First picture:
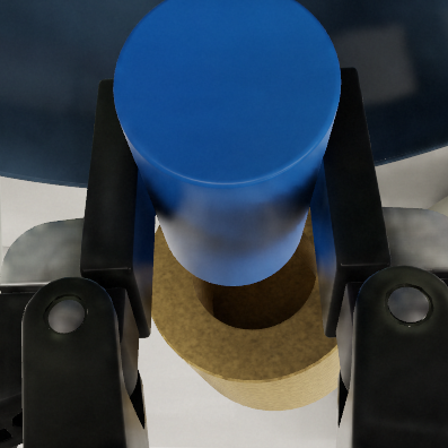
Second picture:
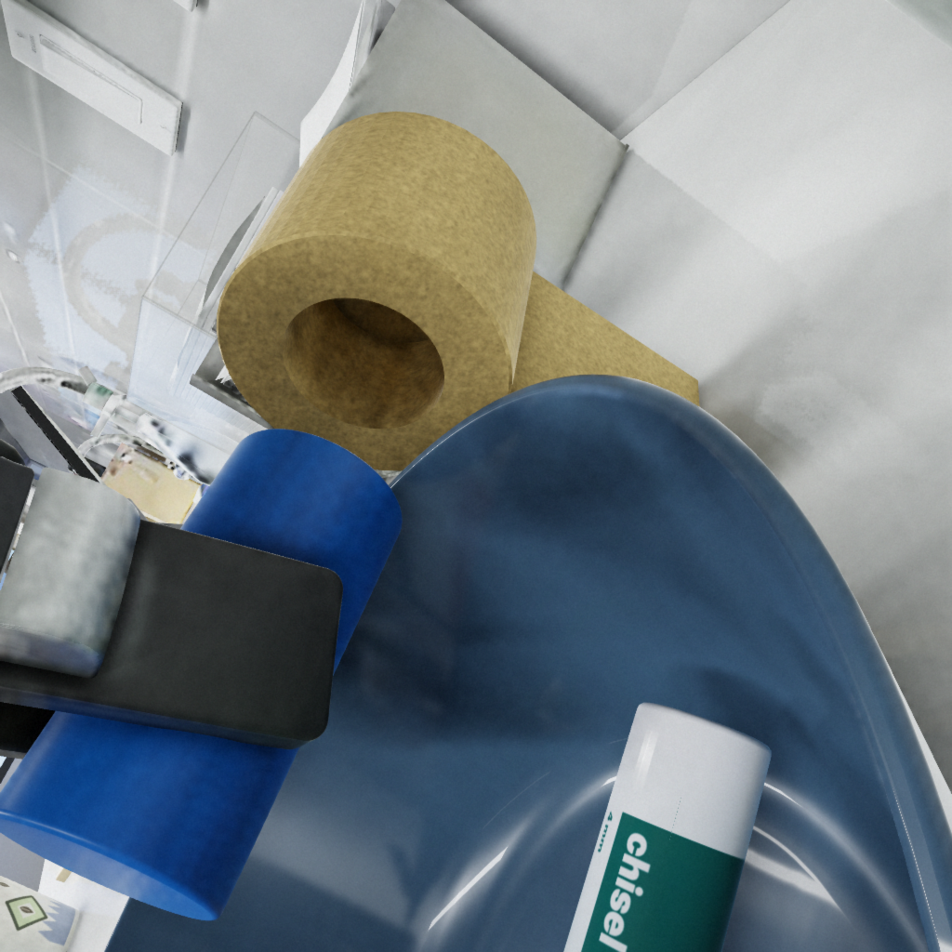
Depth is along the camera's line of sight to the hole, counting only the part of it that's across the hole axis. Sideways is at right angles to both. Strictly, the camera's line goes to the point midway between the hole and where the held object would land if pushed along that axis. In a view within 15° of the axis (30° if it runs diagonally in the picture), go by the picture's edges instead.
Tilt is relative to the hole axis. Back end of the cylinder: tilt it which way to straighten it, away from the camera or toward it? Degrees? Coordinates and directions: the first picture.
Away from the camera, 8°

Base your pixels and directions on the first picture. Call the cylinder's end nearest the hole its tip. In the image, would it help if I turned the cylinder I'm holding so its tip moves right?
Yes

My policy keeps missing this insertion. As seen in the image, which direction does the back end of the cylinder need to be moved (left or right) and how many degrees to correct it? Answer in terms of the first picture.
Left, 6 degrees

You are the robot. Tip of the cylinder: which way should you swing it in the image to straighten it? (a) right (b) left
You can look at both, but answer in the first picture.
a
